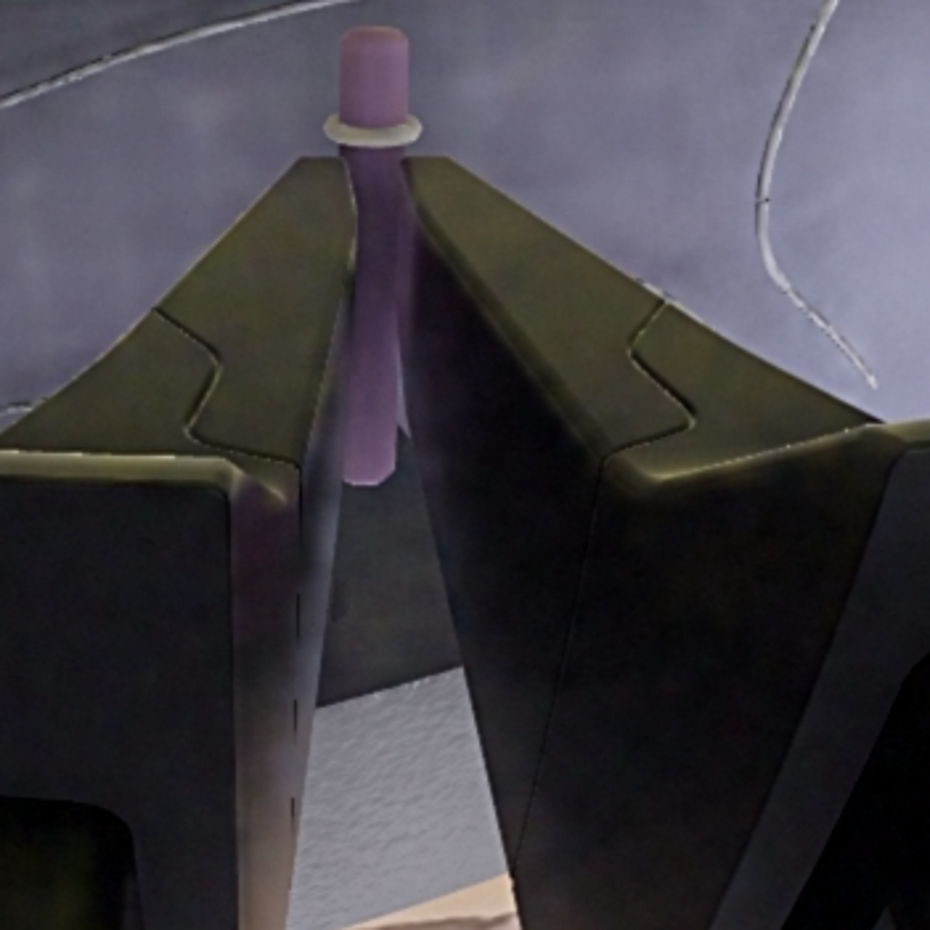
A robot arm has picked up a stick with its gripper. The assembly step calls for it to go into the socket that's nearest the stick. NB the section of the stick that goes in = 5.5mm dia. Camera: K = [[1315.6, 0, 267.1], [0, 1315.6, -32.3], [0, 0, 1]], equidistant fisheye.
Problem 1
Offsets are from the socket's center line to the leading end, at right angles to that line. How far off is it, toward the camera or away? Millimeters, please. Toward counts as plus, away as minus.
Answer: +3 mm
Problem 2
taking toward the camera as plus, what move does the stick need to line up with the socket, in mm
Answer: -3 mm
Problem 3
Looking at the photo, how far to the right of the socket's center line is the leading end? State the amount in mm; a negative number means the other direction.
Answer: +4
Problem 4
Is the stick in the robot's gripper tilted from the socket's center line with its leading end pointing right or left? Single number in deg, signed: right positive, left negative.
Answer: +1
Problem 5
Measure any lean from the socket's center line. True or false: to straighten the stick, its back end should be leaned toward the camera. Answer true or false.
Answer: true
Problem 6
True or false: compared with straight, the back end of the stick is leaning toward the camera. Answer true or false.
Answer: false
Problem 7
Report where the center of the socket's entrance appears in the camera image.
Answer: (309, 598)
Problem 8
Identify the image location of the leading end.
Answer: (362, 474)
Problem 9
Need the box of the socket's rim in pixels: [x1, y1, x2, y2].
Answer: [265, 570, 352, 627]
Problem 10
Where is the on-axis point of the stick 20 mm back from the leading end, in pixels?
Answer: (369, 266)
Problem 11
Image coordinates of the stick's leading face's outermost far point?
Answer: (363, 459)
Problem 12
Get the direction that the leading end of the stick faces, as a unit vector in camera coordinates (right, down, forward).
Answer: [0.00, 0.99, 0.13]
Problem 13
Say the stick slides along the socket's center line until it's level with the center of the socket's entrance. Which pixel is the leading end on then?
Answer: (354, 617)
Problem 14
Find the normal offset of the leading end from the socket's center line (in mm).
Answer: 5
